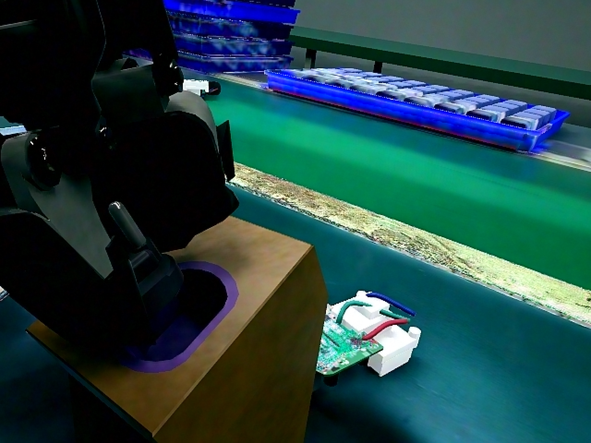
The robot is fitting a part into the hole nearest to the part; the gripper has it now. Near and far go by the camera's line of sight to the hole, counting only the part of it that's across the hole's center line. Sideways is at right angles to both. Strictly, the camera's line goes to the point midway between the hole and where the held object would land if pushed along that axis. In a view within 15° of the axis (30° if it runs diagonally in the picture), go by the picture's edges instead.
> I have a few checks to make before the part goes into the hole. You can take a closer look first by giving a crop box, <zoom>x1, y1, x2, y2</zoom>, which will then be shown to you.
<zoom>0, 133, 310, 443</zoom>
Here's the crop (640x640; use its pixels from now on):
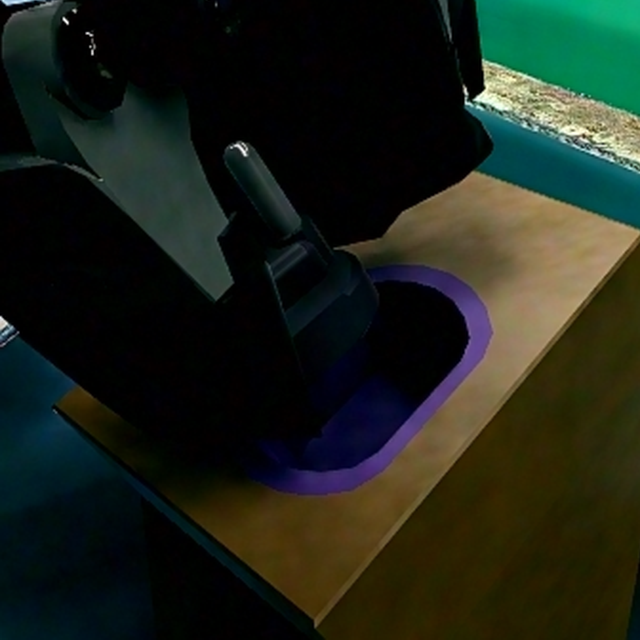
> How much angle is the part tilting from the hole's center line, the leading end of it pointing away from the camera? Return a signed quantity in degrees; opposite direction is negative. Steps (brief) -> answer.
If it were straight, the part would be seen about 49° from end-on
It's seen about 62° from end-on
Its tail end leans 62 - 49 = 13° farther from the camera, so its leading end points closer to the camera
Answer: -13
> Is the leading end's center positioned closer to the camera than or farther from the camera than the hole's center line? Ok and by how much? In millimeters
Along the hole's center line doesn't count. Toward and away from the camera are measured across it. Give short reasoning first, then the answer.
Leading end at (287, 349), hole at (357, 368)
Gap along the axis ≈ 3.8 mm
Pushed straight in, it lands at (299, 365)
Its miss has a component of 34.4 px farther from the camera
Scale that way ≈ 4.88 px/mm
Offset = 34.4 / 4.88 = 7.0 mm
Answer: 7.0 mm farther
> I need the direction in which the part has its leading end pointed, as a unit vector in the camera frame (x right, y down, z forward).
[0.36, 0.80, 0.48]
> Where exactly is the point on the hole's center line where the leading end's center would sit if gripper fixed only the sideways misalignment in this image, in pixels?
(346, 351)
